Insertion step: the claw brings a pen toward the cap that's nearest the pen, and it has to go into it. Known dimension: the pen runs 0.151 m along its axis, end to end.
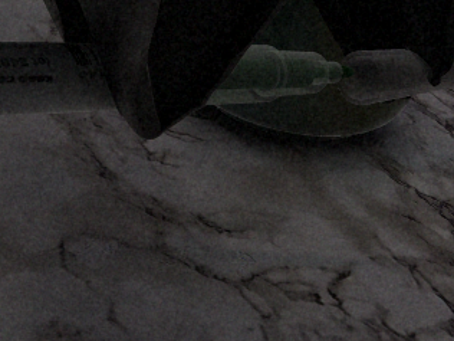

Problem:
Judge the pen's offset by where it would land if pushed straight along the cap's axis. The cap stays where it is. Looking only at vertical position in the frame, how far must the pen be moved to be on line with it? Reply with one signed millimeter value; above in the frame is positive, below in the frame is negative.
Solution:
-1 mm
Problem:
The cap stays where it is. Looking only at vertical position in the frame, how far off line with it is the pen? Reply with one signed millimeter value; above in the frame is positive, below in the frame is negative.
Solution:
+1 mm
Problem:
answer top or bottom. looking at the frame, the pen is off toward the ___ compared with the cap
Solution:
top
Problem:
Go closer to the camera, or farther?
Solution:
Farther.
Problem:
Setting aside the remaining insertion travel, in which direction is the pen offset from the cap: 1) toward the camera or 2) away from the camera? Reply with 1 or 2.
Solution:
1
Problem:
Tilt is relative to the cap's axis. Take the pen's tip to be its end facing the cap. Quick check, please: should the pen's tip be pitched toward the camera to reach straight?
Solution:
No
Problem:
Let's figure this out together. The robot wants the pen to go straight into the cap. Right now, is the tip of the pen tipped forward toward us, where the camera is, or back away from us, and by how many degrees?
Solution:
Forward toward us, 4 degrees.
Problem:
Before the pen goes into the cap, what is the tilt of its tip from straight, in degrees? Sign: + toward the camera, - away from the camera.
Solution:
+4°
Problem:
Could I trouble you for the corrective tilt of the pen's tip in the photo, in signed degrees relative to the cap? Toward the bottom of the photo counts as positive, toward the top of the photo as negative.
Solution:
-3°
